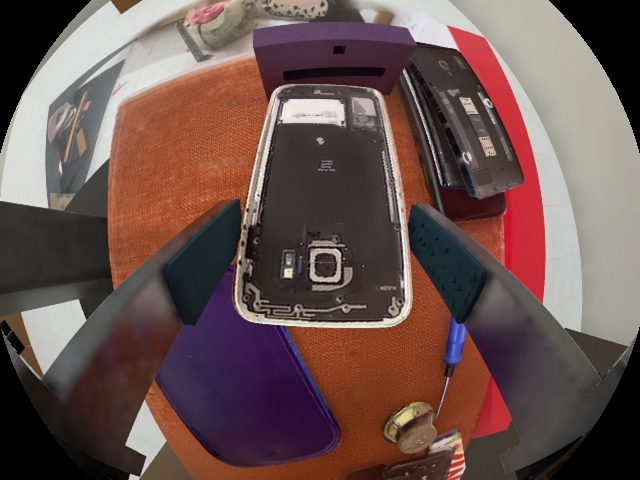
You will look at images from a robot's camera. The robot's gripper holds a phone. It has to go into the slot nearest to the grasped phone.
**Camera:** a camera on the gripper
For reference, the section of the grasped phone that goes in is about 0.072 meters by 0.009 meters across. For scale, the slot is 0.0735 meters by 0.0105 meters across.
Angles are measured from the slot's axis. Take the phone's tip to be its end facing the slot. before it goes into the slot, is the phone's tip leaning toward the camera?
no
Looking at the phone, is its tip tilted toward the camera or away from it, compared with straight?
away
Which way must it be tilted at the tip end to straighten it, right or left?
left
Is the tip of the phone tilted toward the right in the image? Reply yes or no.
yes
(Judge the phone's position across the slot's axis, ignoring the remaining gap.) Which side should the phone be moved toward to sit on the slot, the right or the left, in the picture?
right
